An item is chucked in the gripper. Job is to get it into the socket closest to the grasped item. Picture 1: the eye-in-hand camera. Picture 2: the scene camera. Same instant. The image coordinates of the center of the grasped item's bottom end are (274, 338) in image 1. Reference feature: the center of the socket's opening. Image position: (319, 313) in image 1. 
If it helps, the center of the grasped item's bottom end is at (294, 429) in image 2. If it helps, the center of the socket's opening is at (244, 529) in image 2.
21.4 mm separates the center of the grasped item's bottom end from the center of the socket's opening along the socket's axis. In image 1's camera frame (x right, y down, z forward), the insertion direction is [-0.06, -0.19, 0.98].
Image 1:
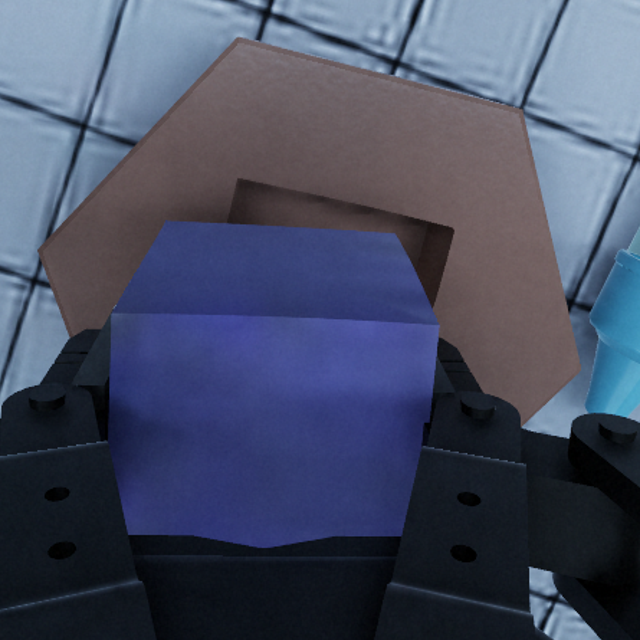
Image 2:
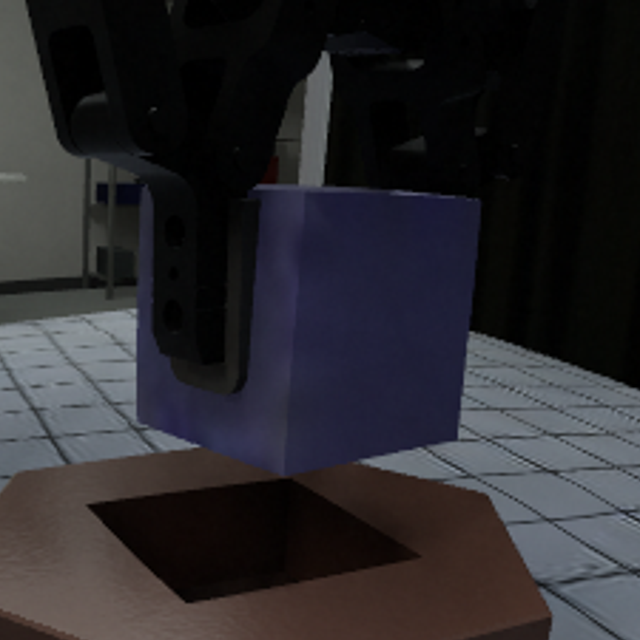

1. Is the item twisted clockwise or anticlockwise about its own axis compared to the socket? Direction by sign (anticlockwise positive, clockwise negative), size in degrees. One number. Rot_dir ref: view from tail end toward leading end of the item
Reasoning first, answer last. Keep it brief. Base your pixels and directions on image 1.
Across its leading end, its midline runs from (162, 333) to (385, 343)
Matched to the socket, that would run from (164, 315) to (381, 361)
So it's rolled about 10° anticlockwise
Answer: 10
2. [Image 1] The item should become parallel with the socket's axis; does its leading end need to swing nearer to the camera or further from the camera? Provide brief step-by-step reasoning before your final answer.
Leading end at (274, 338)
50 mm back along its center line: (277, 472)
If it were straight, that would be at (277, 462)
The difference has a component of 10.7 px further from the camera
At about 5.86 px/mm, that's 10.7 / 5.86 = 1.8 mm
Its tail end leans asin(1.8 / 50) = 2° that way, so its leading end points nearer to the camera
Answer: Further
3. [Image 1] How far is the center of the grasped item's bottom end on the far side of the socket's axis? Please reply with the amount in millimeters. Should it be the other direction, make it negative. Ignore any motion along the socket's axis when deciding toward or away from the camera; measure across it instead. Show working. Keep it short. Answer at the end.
Image 1: leading end at (274, 338), socket at (319, 313)
Image 2: leading end at (294, 429), socket at (244, 529)
Let g be the gap along the axis, d the offset away from image 1's camera, and s the offset to the right in image 1
s ≈ -11.0 mm
In image 1 it looks 3.7 mm out along the axis: 0.35 g + 0.93 d + 0.08 s = 3.7
In image 2 it looks 22.1 mm out along the axis: 0.93 g + 0.25 d - 0.28 s = 22.1
Solving: g = 21.3 mm, d = -3.1 mm
Answer: -3.1
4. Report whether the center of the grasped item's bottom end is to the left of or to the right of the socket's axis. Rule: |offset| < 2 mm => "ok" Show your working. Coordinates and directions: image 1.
Leading end at (274, 338), socket at (319, 313)
Gap along the axis ≈ 21.4 mm
Pushed straight in, it lands at (274, 305)
Its miss has a component of 44.5 px to the left
Scale that way ≈ 4.05 px/mm
Offset = 44.5 / 4.05 = 11.0 mm
Answer: Left
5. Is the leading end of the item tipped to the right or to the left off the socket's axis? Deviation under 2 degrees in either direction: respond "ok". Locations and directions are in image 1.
ok
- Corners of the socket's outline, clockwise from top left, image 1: (238, 175), (456, 227), (395, 439), (185, 396)
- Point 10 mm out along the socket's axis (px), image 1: (322, 328)
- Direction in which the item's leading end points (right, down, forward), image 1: [-0.06, -0.22, 0.97]
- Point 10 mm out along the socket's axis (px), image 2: (246, 486)
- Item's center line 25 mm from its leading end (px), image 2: (297, 316)
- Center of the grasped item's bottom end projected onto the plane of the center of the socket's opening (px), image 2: (288, 521)
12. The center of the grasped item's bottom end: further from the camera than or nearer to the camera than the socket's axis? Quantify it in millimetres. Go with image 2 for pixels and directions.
6.3 mm further
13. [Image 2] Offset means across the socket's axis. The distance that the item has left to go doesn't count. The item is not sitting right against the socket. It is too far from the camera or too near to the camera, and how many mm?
Too far from the camera, by 6.3 mm.
